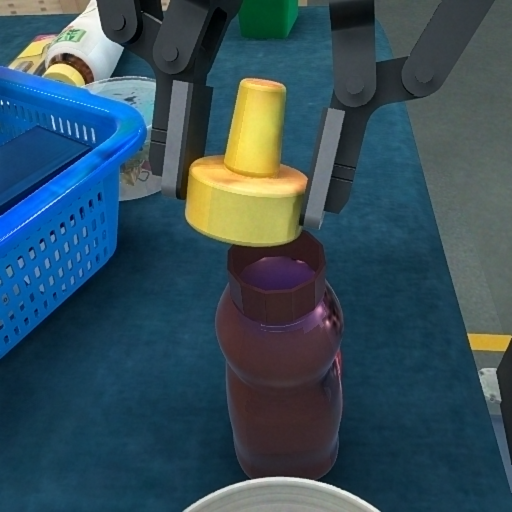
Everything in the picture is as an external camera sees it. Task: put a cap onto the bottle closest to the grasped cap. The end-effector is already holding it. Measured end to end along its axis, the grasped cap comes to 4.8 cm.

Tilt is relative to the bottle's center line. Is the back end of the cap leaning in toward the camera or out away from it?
away
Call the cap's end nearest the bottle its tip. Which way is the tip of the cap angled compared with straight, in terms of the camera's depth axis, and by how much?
Toward the camera, 19°
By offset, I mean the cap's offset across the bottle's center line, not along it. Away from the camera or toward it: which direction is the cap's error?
Away from the camera.
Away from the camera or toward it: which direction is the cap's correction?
Toward the camera.
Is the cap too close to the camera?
No.
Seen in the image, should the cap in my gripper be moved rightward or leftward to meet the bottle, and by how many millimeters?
Rightward, 10.5 mm
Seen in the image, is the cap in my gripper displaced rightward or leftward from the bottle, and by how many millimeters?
Leftward, 10.5 mm
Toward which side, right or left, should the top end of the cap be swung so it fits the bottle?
left
